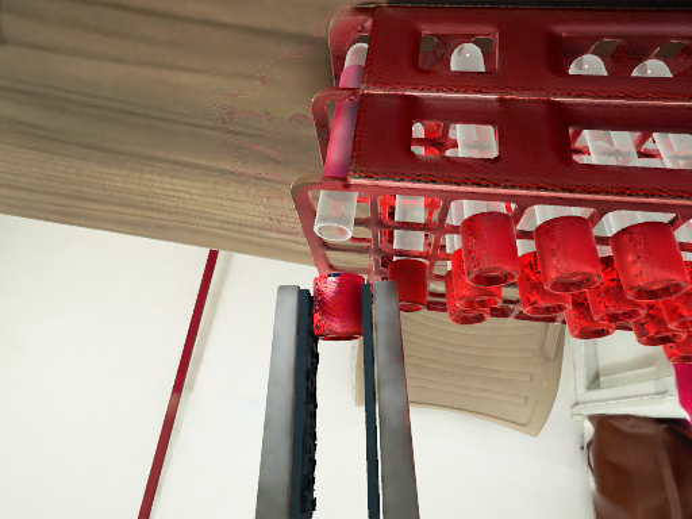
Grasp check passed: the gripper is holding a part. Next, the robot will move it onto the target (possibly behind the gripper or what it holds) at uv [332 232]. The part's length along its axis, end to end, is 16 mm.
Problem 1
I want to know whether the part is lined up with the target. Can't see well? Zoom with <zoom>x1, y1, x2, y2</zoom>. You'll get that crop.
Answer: <zoom>250, 160, 420, 330</zoom>
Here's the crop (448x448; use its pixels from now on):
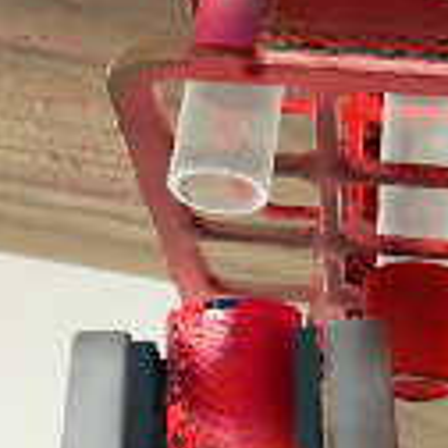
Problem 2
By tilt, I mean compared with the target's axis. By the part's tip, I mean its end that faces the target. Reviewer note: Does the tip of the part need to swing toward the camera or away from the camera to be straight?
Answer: The tip needs to swing 6° away from the camera.
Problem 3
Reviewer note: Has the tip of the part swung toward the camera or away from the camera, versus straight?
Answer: The tip has swung 6° toward the camera.
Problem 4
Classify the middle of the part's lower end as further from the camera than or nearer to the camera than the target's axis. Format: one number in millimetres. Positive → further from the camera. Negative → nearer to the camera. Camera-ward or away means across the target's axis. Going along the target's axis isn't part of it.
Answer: 0.1
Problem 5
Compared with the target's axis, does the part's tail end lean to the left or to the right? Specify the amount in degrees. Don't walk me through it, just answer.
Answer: Right, 10°
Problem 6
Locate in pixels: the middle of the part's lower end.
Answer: [233, 314]
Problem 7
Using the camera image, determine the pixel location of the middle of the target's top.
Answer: [218, 192]
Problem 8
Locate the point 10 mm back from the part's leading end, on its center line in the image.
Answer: [235, 408]
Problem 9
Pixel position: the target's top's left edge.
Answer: [166, 184]
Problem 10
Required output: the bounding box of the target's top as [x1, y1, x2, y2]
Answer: [167, 167, 269, 215]
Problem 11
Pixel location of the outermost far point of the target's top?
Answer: [215, 214]
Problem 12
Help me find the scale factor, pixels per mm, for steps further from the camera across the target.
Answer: 4.0
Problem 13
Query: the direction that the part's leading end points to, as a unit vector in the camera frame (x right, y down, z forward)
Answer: [-0.03, -0.96, 0.29]
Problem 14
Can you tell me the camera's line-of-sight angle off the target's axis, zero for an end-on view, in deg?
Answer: 64°
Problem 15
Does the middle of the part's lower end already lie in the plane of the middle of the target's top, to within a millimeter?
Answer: No
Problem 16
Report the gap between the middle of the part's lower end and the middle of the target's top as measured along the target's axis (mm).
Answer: 13.9 mm
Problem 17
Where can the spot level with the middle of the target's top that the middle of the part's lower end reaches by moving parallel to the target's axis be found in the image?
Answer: [251, 198]
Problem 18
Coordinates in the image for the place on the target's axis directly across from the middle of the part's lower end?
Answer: [198, 308]
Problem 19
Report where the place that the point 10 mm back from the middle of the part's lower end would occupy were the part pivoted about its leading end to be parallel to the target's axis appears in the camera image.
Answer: [219, 405]
